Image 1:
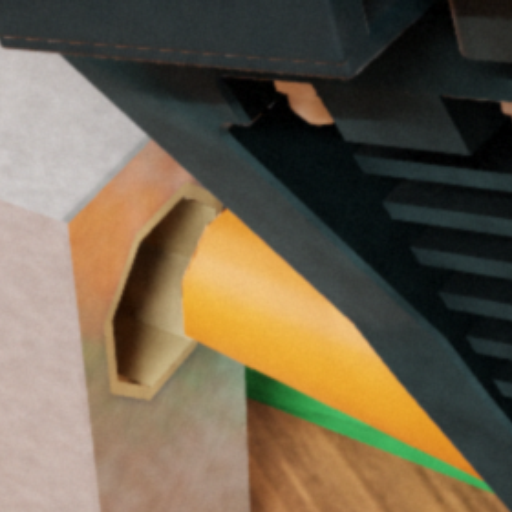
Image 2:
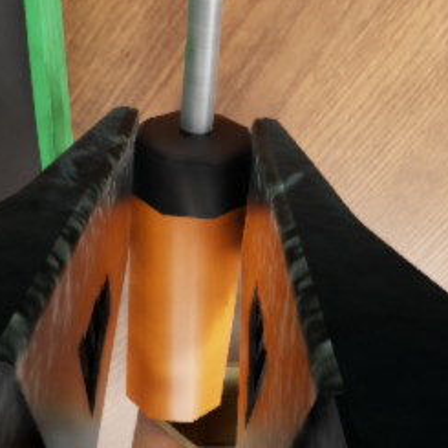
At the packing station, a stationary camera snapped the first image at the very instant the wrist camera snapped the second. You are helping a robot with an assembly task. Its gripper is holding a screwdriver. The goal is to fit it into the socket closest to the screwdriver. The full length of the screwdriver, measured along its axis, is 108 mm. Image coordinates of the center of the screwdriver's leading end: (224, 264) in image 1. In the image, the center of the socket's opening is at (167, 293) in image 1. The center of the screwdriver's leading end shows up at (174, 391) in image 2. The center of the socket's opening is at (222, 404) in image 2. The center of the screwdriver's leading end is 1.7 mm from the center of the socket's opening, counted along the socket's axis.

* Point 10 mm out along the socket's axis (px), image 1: (245, 321)
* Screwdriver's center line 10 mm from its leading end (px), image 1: (296, 297)
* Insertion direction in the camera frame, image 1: [-0.80, -0.32, 0.50]
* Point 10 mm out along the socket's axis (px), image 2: (221, 373)
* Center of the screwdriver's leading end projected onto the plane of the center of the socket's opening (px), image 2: (174, 395)
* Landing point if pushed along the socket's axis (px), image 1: (211, 260)
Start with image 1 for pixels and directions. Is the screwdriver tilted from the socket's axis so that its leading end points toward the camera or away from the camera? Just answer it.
Away
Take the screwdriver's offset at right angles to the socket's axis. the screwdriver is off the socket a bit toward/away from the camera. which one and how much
away, 8 mm
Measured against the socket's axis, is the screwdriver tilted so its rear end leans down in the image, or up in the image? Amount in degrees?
Down, 5°
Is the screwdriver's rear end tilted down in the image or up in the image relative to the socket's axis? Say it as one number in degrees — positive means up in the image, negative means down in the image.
-5
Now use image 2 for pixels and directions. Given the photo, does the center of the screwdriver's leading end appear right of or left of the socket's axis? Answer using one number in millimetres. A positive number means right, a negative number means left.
-9
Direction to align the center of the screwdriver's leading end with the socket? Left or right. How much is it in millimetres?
Right, 9 mm
